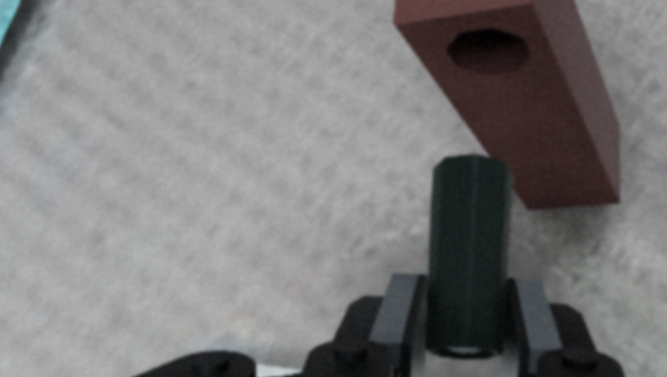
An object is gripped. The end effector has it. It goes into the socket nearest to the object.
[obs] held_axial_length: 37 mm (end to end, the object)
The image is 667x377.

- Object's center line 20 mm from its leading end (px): (468, 266)
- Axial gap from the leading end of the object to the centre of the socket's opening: 23.3 mm
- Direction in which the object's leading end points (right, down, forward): [0.05, -0.93, 0.37]
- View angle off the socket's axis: 57 deg

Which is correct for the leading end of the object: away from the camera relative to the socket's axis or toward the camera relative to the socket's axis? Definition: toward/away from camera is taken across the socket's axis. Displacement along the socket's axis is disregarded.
Away

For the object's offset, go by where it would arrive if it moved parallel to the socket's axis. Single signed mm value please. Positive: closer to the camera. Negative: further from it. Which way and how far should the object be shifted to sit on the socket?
6.5
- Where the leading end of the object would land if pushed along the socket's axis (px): (479, 69)
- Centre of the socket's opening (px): (488, 52)
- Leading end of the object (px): (472, 170)

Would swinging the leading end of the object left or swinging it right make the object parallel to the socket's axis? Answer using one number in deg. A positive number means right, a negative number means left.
1

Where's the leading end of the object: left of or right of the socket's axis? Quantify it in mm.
1.8 mm left

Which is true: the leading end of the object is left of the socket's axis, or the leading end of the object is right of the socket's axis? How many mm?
1.8 mm left
